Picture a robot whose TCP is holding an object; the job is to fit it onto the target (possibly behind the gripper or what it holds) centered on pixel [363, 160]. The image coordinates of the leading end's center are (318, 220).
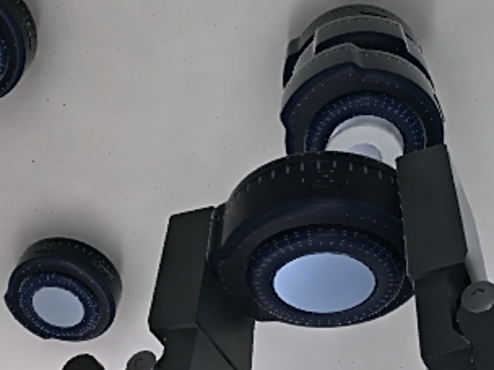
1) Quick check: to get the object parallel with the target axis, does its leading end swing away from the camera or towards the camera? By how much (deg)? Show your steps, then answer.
If it were straight, the object would be seen about 35° from end-on
It's seen about 49° from end-on
Its rear end leans 49 - 35 = 14° away from the camera, so its leading end points towards the camera
Answer: 14 degrees away

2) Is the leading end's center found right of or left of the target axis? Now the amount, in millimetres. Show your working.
Leading end at (318, 220), target at (363, 160)
Gap along the axis ≈ 27.2 mm
Pushed straight on, it lands at (320, 133)
Its miss has a component of 42.2 px left
Scale that way ≈ 5.66 px/mm
Offset = 42.2 / 5.66 = 7.5 mm
Answer: 7.5 mm left

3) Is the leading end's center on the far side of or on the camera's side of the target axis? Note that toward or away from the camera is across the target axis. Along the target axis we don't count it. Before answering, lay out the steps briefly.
Leading end at (318, 220), target at (363, 160)
Gap along the axis ≈ 27.2 mm
Pushed straight on, it lands at (320, 133)
Its miss has a component of 28.6 px towards the camera
Scale that way ≈ 4.87 px/mm
Offset = 28.6 / 4.87 = 5.9 mm
Answer: Camera's side

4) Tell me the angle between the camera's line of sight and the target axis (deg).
31

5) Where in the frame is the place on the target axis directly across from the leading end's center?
(369, 250)
